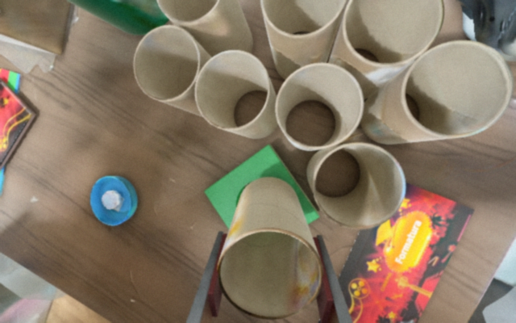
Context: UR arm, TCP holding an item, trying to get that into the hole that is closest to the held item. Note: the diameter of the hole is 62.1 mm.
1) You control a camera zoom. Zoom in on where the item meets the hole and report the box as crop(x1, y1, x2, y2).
crop(150, 100, 350, 300)
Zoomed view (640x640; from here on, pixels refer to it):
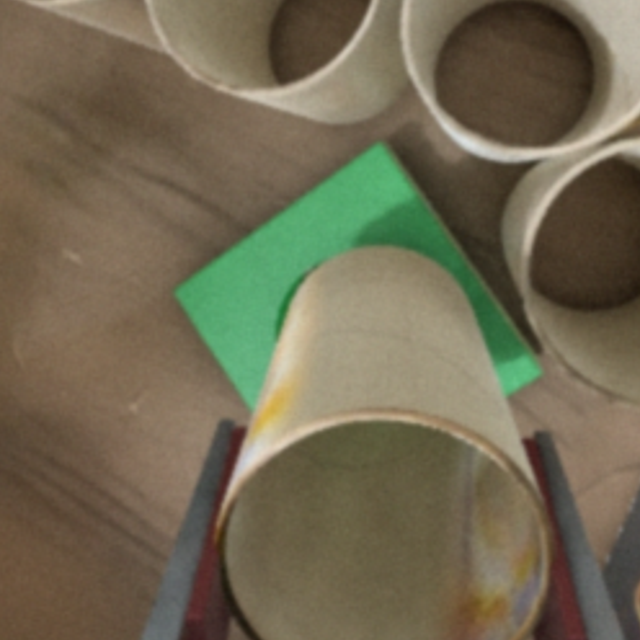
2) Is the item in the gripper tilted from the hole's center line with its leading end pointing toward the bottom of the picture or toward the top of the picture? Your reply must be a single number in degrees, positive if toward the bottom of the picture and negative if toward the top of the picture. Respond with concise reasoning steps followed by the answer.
Leading end at [380, 337]
50 mm back along its center line: [381, 422]
If it were straight, that would be at [351, 387]
The difference has a component of 35.3 px toward the bottom of the picture
At about 4.0 px/mm, that's 35.3 / 4.0 = 8.8 mm
Its tail end leans asin(8.8 / 50) = 10° that way, so its leading end points toward the top of the picture
Answer: -10
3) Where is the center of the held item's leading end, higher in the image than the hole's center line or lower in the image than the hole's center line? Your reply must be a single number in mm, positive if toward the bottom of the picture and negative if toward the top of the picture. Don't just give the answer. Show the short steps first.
Leading end at [380, 337], hole at [359, 339]
Gap along the axis ≈ 21.3 mm
Pushed straight in, it lands at [388, 322]
Its miss has a component of 19.3 px toward the top of the picture
Scale that way ≈ 2.8 px/mm
Offset = 19.3 / 2.8 = 6.9 mm
Answer: -6.9
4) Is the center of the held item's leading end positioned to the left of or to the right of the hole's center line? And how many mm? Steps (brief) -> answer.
Leading end at [380, 337], hole at [359, 339]
Gap along the axis ≈ 21.3 mm
Pushed straight in, it lands at [388, 322]
Its miss has a component of 29.4 px to the right
Scale that way ≈ 2.8 px/mm
Offset = 29.4 / 2.8 = 10.5 mm
Answer: 10.5 mm right
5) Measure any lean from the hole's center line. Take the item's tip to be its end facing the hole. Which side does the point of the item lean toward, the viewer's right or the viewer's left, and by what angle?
The viewer's left, 8°
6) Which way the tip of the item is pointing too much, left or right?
It points too much to the left.
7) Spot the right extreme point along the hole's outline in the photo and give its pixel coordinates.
[447, 344]
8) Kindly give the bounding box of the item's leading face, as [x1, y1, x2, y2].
[285, 245, 476, 422]
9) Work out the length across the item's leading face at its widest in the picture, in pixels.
191
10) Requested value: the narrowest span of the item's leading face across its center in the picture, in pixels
176
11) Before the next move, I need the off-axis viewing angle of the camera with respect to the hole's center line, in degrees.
18
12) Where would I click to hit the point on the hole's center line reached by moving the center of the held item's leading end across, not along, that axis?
[348, 356]
